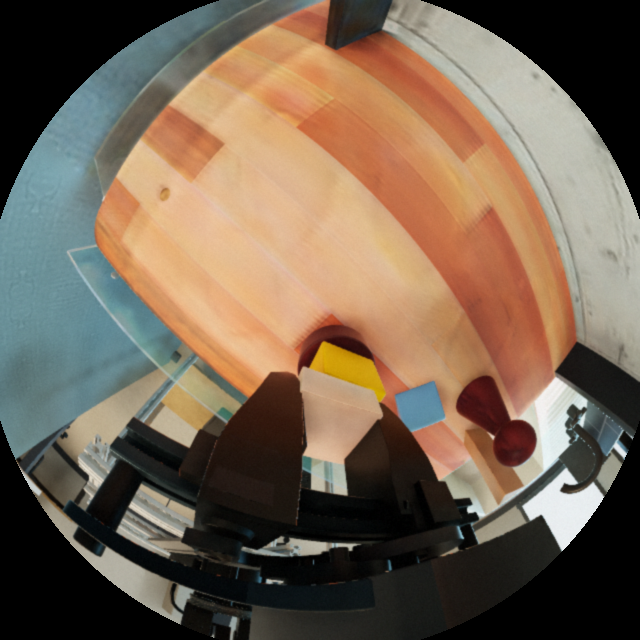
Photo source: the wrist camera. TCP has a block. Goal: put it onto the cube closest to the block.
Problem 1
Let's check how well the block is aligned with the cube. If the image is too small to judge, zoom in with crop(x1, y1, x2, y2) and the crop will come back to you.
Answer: crop(250, 280, 460, 490)
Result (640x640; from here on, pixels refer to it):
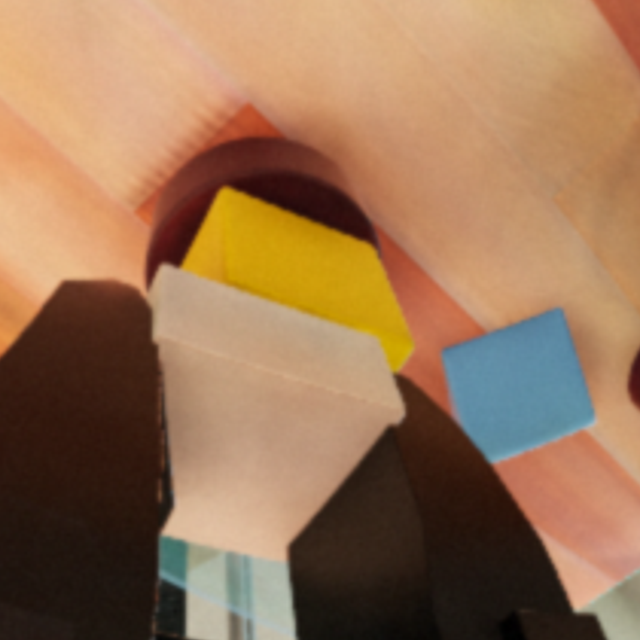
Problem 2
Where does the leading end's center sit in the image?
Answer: (225, 388)
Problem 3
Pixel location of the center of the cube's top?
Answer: (277, 393)
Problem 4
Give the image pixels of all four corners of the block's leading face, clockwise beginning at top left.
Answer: (161, 259), (380, 336), (276, 485), (82, 428)
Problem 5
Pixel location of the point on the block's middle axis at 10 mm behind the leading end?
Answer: (229, 443)
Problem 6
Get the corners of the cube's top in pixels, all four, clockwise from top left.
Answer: (225, 277), (421, 346), (318, 482), (140, 430)
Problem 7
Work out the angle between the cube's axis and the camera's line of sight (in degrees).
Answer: 41.7
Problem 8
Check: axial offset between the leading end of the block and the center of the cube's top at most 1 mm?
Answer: No
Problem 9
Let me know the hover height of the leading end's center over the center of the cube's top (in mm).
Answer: 5.1
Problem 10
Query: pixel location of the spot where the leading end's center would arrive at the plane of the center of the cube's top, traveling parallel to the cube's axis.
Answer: (225, 363)
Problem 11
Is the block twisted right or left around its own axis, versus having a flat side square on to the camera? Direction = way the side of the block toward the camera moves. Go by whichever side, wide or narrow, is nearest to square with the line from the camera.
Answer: Right
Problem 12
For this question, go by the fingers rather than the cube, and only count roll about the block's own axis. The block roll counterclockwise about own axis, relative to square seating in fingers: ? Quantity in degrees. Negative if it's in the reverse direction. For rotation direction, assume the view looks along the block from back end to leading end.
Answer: 1.4
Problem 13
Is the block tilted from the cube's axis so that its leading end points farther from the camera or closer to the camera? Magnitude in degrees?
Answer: 0.9° farther
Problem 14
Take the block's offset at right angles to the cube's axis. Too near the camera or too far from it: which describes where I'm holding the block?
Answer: Too near the camera.
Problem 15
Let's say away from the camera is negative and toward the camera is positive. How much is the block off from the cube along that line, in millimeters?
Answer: +6.1 mm
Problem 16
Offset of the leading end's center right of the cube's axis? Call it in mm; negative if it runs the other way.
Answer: -6.6
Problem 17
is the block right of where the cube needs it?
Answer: no
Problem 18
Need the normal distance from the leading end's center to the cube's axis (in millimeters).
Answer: 9.0
